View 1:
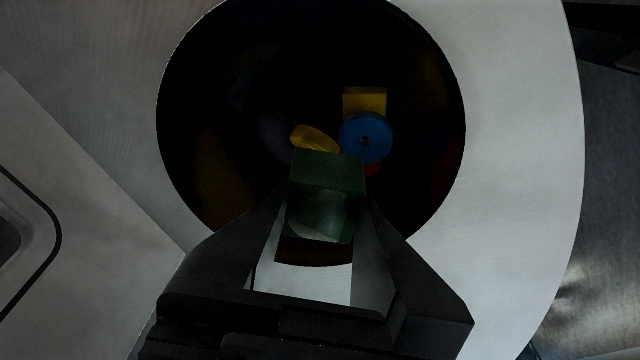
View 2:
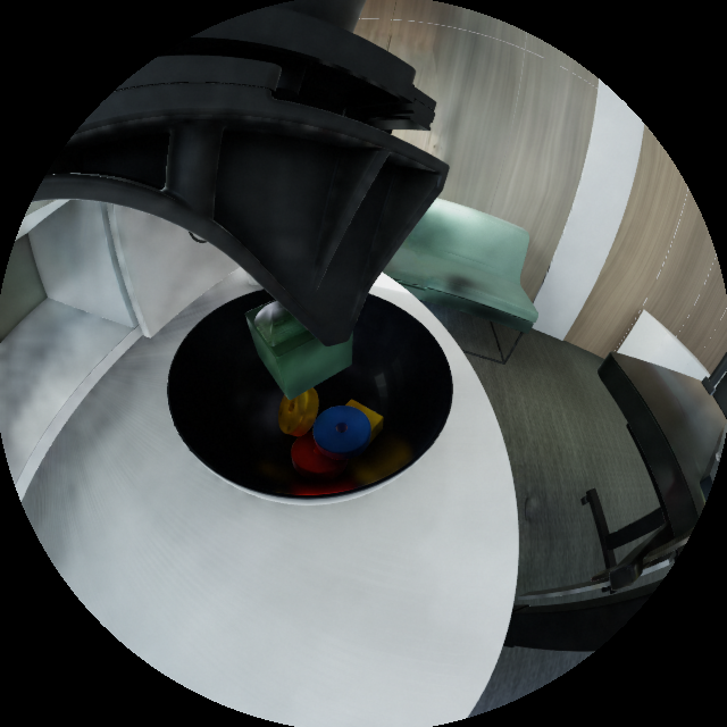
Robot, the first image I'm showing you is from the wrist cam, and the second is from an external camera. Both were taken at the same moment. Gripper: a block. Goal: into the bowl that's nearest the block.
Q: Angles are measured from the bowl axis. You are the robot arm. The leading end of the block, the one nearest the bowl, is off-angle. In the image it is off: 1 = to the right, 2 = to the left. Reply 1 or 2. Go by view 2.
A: 1

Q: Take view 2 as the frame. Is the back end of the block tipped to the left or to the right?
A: left

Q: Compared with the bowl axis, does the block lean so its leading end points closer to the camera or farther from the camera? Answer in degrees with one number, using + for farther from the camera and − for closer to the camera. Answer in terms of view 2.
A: 5

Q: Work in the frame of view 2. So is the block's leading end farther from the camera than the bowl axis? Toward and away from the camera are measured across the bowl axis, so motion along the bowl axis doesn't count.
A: no

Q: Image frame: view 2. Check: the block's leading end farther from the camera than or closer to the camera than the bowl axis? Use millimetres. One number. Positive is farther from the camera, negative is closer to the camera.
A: -14

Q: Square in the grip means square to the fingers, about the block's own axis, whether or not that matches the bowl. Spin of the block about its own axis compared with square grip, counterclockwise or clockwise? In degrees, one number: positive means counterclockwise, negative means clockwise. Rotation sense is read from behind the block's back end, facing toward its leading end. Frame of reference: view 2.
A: 1
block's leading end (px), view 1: (323, 178)
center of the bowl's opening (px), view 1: (308, 157)
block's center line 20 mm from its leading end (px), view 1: (322, 201)
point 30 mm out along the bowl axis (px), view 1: (304, 185)
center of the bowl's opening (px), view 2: (309, 348)
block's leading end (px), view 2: (303, 360)
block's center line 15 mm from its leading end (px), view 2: (299, 339)
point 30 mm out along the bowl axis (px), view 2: (309, 303)
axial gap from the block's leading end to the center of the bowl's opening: 4 mm
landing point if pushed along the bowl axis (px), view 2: (303, 365)
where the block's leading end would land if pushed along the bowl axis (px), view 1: (323, 175)
